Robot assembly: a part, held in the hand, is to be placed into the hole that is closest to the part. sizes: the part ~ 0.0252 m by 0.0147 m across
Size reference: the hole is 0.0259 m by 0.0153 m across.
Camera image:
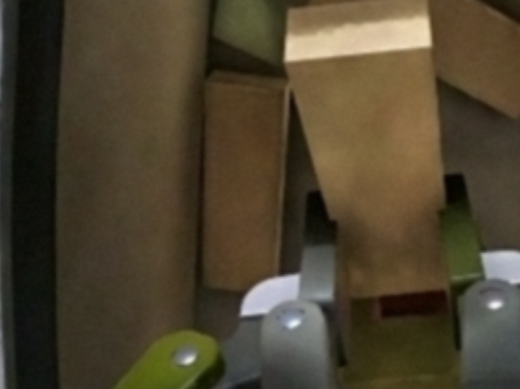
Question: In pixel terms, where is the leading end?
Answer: (401, 270)
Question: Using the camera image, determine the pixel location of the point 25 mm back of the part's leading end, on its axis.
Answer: (390, 208)
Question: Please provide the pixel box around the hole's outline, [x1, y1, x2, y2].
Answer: [372, 263, 466, 318]
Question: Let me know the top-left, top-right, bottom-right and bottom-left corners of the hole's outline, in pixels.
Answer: (372, 270), (461, 263), (466, 311), (375, 318)
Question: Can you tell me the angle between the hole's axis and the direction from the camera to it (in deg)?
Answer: 26.2
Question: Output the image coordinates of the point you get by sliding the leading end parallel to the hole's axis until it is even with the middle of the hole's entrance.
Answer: (406, 310)
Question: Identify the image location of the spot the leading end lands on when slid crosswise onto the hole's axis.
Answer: (415, 248)
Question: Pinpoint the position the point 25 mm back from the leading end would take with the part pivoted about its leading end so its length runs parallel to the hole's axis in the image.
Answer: (394, 219)
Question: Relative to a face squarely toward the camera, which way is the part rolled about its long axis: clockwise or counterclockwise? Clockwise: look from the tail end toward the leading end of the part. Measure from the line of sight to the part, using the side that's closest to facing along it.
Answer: Clockwise
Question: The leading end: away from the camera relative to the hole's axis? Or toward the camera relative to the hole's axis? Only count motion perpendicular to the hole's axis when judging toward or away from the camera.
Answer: Toward
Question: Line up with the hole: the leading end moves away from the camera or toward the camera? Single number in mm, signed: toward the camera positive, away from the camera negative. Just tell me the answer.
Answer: -5.9
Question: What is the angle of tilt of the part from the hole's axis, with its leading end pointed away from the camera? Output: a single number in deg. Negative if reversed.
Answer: -7.0
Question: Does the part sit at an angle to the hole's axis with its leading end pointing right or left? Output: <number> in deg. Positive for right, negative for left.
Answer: 1.7
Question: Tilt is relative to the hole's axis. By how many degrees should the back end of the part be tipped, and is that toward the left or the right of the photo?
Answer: 1.7°, toward the right.
